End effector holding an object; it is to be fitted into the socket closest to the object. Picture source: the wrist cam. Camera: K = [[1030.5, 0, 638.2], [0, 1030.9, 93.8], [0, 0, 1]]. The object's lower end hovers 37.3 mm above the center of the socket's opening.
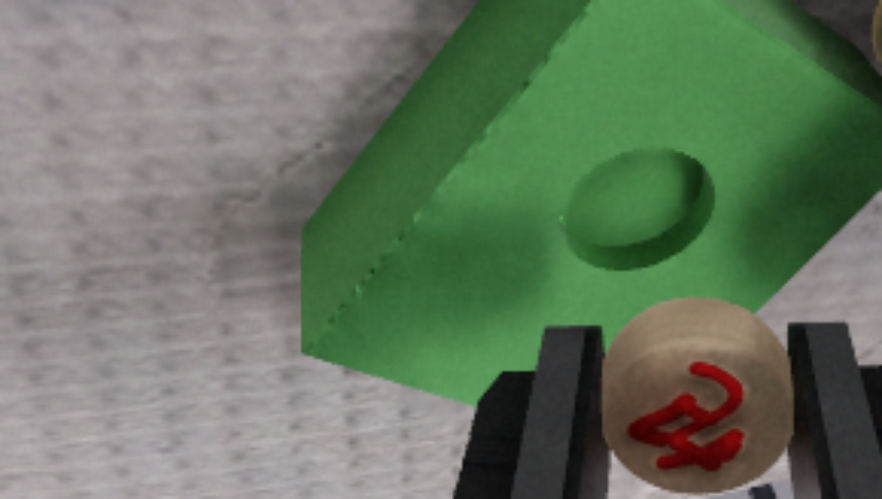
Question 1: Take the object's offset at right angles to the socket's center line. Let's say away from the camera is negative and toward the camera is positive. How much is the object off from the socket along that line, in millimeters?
+6.3 mm
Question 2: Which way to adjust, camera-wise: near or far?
Far.
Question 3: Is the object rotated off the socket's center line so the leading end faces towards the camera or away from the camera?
Away
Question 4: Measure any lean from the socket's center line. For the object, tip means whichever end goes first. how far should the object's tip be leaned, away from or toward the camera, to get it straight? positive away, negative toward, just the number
-18°
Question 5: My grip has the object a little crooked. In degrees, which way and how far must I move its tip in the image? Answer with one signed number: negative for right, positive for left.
12°
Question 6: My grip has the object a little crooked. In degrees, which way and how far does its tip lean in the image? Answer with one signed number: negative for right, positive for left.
-12°
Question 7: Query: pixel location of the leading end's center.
[696, 370]
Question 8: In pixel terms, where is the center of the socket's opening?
[639, 211]
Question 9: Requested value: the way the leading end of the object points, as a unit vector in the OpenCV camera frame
[0.04, -0.38, 0.93]
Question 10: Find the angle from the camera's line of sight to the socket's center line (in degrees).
44
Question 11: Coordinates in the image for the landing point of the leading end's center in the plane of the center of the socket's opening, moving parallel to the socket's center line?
[625, 186]
